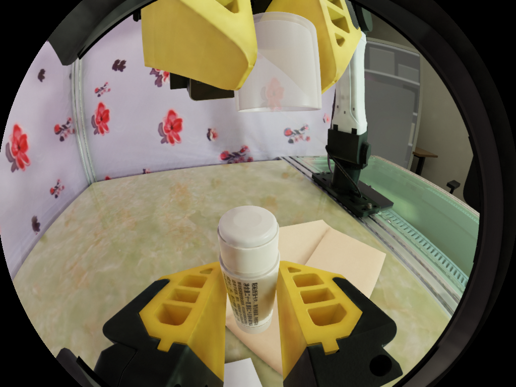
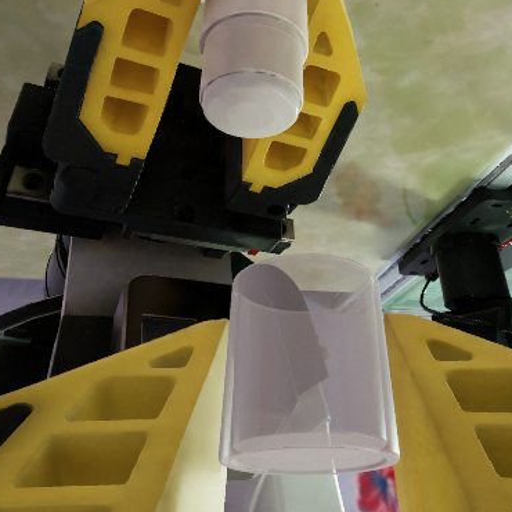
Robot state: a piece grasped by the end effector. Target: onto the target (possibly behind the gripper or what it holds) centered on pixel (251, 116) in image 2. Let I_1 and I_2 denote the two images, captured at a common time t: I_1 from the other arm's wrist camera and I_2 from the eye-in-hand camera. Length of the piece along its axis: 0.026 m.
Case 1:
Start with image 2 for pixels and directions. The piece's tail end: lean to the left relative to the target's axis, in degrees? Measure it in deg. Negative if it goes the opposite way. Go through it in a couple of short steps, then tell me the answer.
Leading end at (305,285)
20 mm back along its center line: (308,414)
If it were straight, that would be at (310,416)
The difference has a component of 2.9 px to the left
At about 6.59 px/mm, that's 2.9 / 6.59 = 0.4 mm
Its tail end leans asin(0.4 / 20) = 1° that way, so its leading end points to the right
Answer: 1
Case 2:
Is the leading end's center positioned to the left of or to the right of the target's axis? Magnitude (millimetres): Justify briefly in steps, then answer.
Leading end at (305,285), target at (251,116)
Gap along the axis ≈ 35.8 mm
Pushed straight on, it lands at (299,117)
Its miss has a component of 47.5 px to the right
Scale that way ≈ 4.7 px/mm
Offset = 47.5 / 4.7 = 10.1 mm
Answer: Right, 10.1 mm
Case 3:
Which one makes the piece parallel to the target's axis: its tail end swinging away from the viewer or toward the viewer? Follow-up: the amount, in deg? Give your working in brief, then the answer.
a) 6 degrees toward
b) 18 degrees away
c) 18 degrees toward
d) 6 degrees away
Leading end at (305,285)
20 mm back along its center line: (308,414)
If it were straight, that would be at (310,416)
The difference has a component of 1.6 px toward the viewer
At about 0.77 px/mm, that's 1.6 / 0.77 = 2.1 mm
Its tail end leans asin(2.1 / 20) = 6° that way, so its leading end points away from the viewer
Answer: d
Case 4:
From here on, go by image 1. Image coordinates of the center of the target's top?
(248,218)
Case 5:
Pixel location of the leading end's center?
(278,109)
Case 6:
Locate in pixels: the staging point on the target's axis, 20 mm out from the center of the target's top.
(246,163)
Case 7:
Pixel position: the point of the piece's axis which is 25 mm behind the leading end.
(273,35)
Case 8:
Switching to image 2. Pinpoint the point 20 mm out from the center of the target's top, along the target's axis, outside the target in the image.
(249,202)
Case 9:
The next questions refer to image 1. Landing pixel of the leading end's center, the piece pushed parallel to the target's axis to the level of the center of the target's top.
(273,212)
